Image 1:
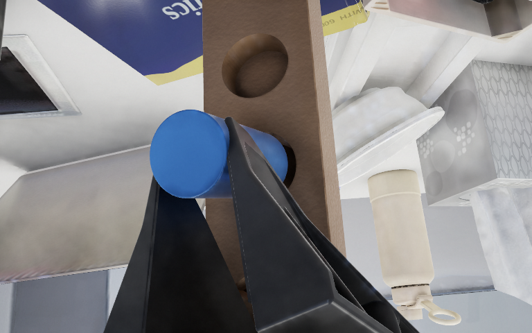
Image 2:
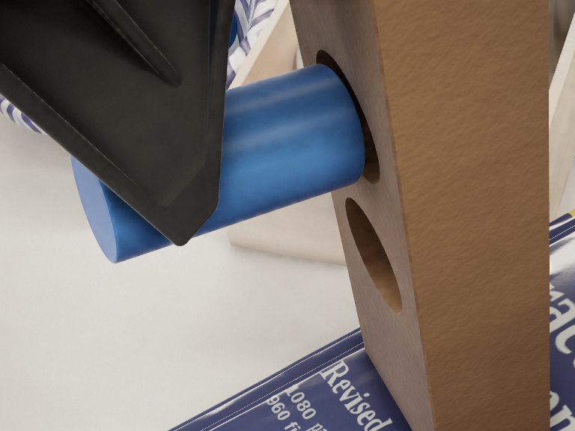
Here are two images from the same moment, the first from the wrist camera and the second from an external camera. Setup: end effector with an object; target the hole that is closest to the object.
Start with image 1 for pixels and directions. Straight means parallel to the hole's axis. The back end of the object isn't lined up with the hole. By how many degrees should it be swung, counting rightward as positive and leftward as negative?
+3.5°
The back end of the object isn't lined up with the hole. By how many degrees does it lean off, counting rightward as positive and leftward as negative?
-3.5°
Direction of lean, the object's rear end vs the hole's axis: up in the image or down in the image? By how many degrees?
12.0° down
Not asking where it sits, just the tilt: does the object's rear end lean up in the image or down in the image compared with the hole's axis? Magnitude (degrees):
12.0° down
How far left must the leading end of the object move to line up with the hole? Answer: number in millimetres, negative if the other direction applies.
-0.1
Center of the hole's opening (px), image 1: [259, 167]
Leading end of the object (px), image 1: [256, 165]
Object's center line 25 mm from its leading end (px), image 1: [232, 161]
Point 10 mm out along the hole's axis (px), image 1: [251, 161]
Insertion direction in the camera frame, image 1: [0.32, 0.27, 0.91]
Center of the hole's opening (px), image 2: [347, 117]
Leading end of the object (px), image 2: [334, 124]
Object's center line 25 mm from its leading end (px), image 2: [237, 154]
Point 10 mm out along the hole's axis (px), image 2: [308, 134]
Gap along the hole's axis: 3.3 mm
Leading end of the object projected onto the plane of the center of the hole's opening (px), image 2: [347, 118]
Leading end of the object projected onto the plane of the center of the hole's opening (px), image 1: [259, 167]
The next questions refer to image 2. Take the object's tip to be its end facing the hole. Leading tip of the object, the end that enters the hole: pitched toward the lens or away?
Away
